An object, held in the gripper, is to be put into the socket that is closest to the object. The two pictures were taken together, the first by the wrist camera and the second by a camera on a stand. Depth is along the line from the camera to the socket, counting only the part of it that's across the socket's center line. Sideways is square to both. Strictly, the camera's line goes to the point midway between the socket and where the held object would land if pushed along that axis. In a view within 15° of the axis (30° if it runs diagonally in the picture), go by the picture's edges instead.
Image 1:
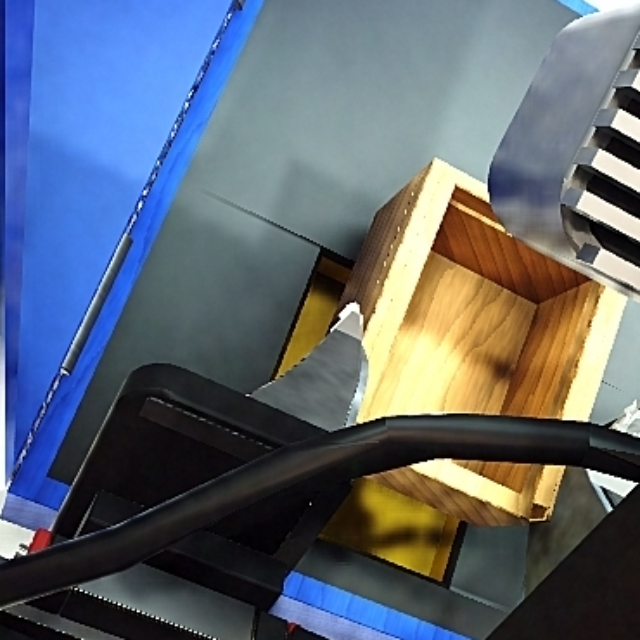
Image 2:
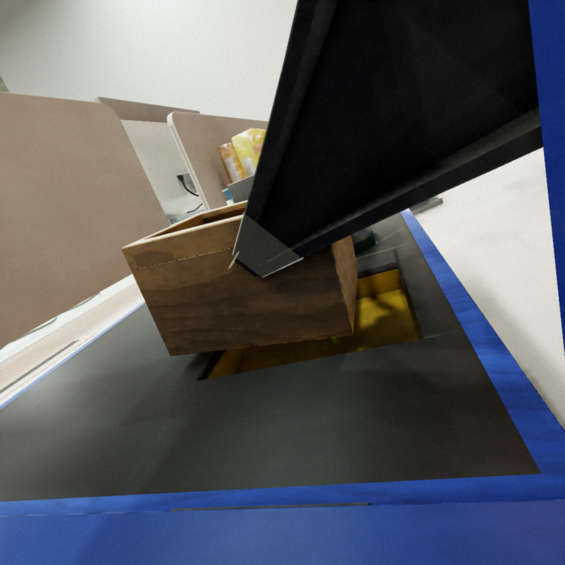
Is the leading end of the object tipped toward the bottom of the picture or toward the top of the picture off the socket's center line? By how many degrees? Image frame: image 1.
up, 3°

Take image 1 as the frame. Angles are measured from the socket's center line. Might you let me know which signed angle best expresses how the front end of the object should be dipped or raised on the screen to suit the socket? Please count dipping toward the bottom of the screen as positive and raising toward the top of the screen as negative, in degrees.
+3°

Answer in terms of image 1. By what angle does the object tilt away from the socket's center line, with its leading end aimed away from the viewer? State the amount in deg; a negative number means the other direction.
4

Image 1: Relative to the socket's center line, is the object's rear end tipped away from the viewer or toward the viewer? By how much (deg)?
toward, 4°

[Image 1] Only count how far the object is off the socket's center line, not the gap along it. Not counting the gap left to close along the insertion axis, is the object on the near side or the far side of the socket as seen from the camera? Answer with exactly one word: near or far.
far

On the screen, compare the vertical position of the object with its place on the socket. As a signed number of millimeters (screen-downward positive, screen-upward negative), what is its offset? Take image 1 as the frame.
-4.2 mm

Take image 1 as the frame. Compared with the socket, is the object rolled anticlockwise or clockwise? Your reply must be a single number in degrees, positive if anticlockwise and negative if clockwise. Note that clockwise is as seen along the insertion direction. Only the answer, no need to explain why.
-1
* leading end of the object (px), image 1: (426, 368)
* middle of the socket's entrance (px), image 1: (384, 414)
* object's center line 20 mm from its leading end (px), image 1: (464, 352)
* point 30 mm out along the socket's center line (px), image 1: (443, 383)
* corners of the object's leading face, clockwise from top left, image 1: (376, 211), (554, 303), (477, 527), (281, 441)
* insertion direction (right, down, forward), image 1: [-0.39, 0.24, 0.89]
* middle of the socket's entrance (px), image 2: (310, 313)
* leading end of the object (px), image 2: (274, 308)
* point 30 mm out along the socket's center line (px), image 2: (275, 221)
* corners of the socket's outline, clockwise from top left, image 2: (252, 300), (398, 261), (421, 337), (196, 380)
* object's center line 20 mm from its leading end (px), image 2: (256, 251)
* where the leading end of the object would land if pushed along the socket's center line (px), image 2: (277, 314)
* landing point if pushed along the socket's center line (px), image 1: (421, 371)

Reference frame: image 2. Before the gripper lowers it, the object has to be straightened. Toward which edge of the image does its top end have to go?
Left

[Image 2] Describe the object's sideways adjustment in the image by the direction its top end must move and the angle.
Left, 5°
